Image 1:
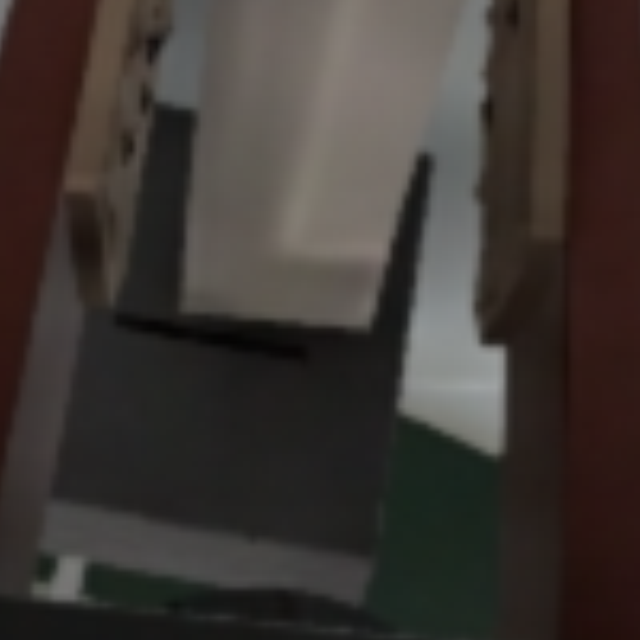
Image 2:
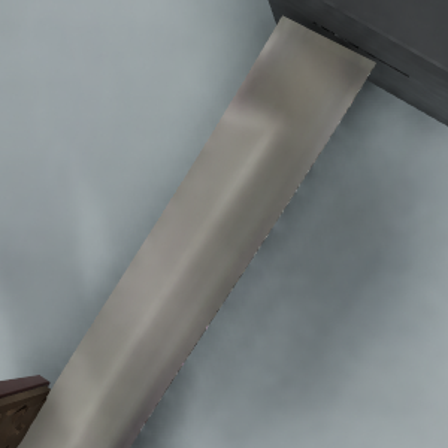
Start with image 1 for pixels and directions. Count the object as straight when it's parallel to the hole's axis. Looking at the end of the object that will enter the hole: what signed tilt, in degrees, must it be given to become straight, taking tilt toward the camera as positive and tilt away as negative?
-2°

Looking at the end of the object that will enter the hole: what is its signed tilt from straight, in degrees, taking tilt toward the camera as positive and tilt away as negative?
2°

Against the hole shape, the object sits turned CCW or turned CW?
CCW

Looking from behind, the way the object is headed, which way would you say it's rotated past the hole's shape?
Counterclockwise.

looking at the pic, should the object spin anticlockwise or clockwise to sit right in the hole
clockwise

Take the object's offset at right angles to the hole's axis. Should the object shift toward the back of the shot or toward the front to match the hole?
Toward the front

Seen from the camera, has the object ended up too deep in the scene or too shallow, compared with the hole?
Too deep

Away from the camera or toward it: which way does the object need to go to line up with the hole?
toward

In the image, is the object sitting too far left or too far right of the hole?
Right
